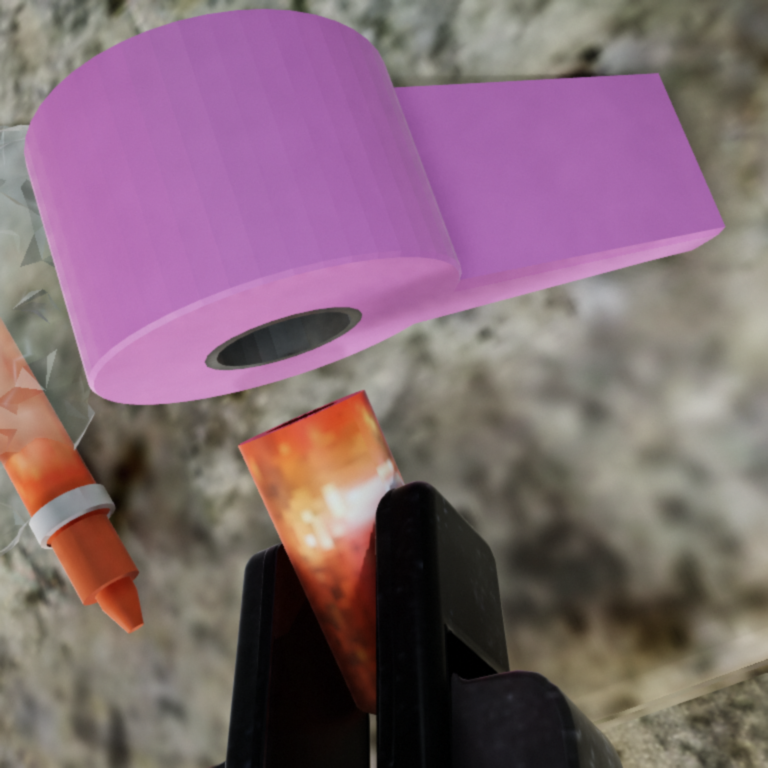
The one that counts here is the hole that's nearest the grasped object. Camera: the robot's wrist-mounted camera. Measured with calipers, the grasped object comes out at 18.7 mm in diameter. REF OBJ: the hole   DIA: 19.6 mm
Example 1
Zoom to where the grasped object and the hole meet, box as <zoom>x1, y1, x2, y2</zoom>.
<zoom>50, 250, 500, 700</zoom>
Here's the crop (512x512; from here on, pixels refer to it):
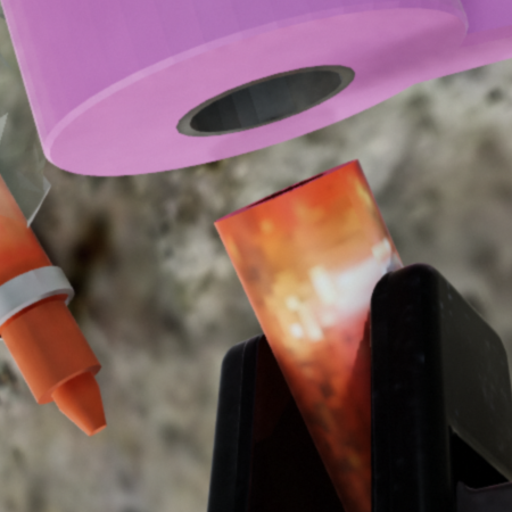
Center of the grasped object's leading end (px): (286, 190)
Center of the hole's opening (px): (267, 102)
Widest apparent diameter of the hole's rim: 161 px
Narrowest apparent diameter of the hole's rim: 39 px
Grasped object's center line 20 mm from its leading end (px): (353, 341)
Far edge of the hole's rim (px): (272, 120)
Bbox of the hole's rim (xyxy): [189, 70, 342, 132]
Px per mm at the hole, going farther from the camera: 2.0
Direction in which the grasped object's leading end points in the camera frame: [-0.40, -0.92, -0.04]
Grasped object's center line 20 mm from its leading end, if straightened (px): (339, 351)
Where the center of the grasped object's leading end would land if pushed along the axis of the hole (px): (257, 102)
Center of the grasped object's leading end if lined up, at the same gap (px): (296, 189)

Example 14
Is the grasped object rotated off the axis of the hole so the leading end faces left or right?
Left

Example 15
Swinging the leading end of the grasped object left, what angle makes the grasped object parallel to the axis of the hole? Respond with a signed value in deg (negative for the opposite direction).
-5.5

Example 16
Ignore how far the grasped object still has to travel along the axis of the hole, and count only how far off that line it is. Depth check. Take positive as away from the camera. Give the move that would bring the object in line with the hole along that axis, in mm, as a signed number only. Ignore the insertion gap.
+1.6

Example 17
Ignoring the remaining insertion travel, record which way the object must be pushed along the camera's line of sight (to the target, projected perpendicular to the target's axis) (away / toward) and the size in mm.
Away, 1.6 mm

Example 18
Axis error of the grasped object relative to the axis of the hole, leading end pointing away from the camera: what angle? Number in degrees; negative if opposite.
-10.3

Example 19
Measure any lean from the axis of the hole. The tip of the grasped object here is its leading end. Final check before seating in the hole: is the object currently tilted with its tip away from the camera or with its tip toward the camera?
It is tilted with its tip 10.3° toward the camera.

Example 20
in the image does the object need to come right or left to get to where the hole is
right
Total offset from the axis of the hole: 1.9 mm
